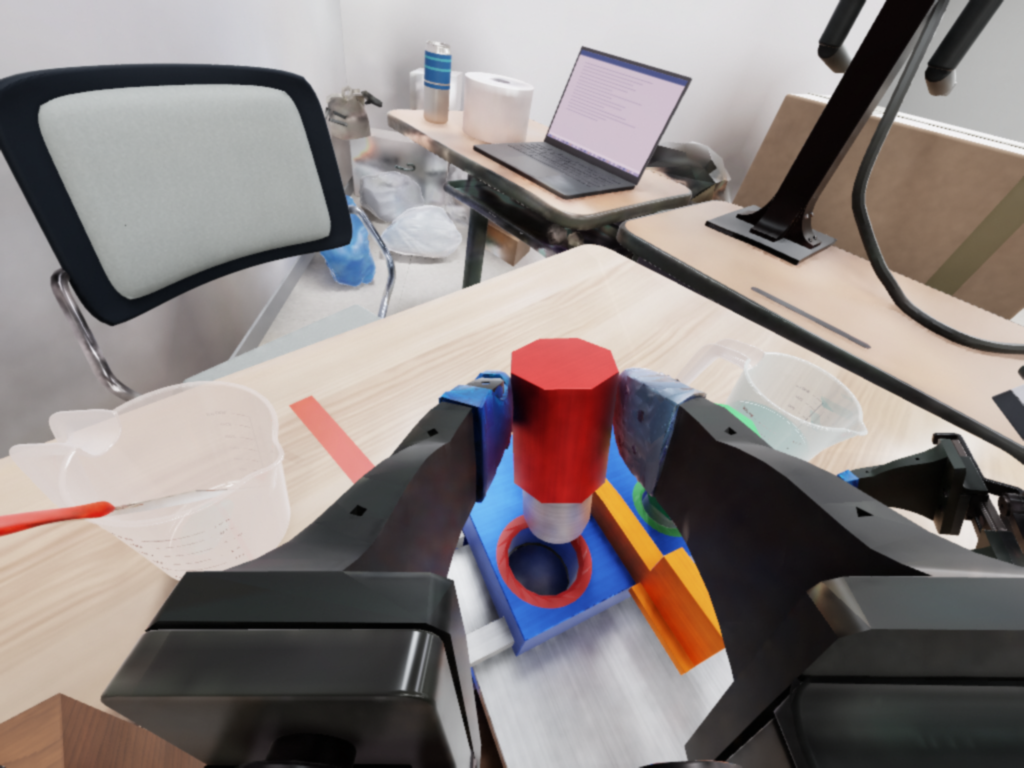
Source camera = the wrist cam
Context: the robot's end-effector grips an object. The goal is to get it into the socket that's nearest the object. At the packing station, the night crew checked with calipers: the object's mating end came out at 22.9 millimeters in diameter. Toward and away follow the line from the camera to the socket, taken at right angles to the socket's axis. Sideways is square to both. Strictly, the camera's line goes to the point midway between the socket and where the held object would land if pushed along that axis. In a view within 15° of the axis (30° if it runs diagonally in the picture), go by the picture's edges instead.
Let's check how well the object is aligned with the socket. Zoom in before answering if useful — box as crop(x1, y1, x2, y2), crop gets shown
crop(390, 290, 740, 640)
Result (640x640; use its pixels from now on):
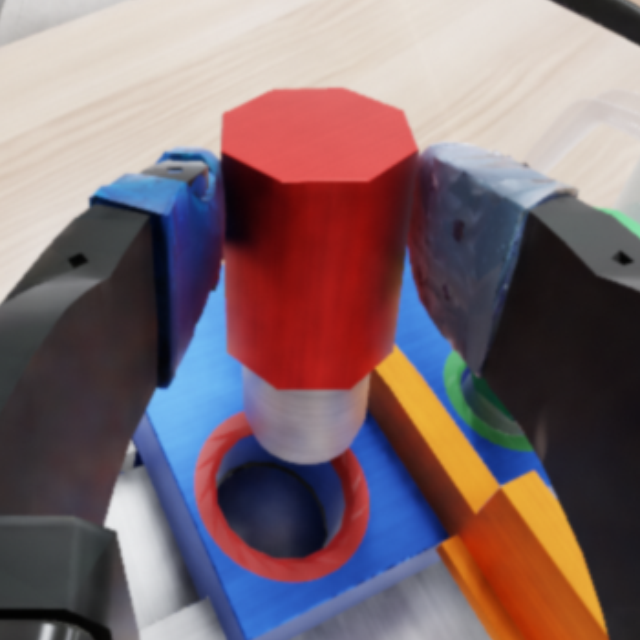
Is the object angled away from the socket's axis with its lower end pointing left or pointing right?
Right
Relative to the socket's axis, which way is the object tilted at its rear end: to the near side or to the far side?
Far side
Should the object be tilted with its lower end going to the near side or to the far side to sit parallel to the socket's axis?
Far side
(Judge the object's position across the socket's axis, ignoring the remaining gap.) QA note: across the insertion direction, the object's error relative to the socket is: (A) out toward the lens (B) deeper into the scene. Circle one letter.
B
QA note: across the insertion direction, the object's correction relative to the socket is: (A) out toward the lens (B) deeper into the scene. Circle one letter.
A
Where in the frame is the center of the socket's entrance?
(282, 487)
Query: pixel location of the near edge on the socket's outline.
(254, 550)
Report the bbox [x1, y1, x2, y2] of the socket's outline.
[214, 423, 350, 559]
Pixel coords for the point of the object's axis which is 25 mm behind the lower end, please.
(307, 322)
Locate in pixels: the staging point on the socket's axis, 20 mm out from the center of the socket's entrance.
(307, 433)
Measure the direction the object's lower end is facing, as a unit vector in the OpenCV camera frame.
[0.03, 0.84, 0.53]
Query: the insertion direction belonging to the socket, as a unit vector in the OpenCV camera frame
[-0.16, 0.73, 0.67]
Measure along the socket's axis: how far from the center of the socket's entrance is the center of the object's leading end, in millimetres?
5.4 mm
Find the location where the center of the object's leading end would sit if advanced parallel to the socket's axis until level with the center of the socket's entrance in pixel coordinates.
(297, 433)
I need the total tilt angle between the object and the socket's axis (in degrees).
15
